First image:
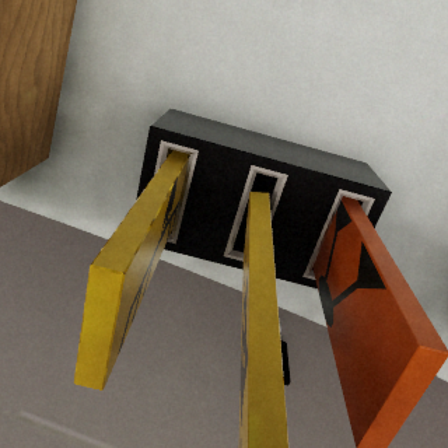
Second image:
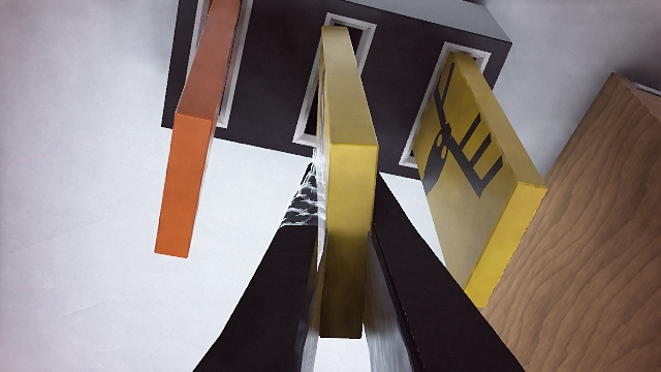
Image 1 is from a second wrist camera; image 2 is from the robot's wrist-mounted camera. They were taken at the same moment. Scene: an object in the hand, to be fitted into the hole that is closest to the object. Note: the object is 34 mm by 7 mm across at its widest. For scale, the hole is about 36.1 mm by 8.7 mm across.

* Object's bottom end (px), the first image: (255, 228)
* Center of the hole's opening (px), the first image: (254, 217)
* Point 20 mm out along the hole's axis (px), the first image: (253, 246)
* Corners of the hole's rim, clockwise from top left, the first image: (254, 170), (281, 178), (253, 260), (229, 253)
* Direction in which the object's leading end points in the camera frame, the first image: [0.03, -0.51, 0.86]
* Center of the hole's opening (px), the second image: (332, 86)
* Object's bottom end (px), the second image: (331, 87)
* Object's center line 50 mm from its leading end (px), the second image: (337, 150)
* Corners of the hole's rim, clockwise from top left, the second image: (331, 20), (368, 29), (333, 145), (299, 138)
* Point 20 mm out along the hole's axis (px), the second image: (335, 118)
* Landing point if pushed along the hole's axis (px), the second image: (330, 79)
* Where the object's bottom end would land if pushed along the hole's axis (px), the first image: (255, 222)
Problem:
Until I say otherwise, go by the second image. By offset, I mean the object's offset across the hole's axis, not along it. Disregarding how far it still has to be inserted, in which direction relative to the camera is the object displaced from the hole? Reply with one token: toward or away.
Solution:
toward
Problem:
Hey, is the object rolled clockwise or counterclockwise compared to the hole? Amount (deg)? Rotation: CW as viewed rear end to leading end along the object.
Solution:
Counterclockwise, 11°
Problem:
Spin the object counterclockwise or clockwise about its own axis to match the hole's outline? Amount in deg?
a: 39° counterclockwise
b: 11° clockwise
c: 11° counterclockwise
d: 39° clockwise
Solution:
b
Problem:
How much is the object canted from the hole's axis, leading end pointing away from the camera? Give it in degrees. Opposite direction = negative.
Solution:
+10
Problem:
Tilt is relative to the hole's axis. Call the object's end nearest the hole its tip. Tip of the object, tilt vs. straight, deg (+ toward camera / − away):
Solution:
-10°
